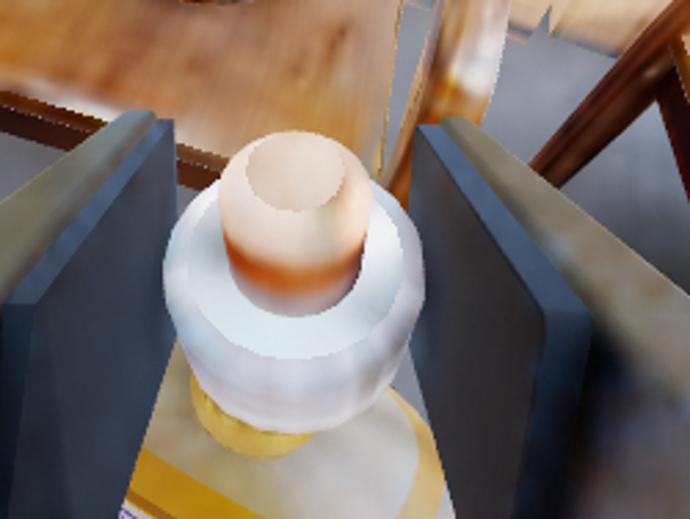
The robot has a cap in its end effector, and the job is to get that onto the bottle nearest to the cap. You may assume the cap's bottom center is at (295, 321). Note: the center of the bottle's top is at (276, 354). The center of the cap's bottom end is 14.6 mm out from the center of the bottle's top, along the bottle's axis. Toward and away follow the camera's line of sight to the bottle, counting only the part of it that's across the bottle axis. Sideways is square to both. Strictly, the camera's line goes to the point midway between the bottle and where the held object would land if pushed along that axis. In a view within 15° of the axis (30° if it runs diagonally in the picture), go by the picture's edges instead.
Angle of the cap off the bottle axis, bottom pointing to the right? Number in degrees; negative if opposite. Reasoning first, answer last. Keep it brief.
Bottom at (295, 321)
30 mm back along its center line: (295, 204)
If it were straight, that would be at (347, 211)
The difference has a component of 50.0 px to the left
At about 9.78 px/mm, that's 50.0 / 9.78 = 5.1 mm
Its upper end leans asin(5.1 / 30) = 10° that way, so its bottom points to the right
Answer: +10
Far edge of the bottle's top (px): (306, 289)
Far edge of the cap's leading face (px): (335, 232)
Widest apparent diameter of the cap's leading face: 223 px
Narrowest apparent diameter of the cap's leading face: 206 px
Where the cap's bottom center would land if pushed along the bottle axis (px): (279, 356)
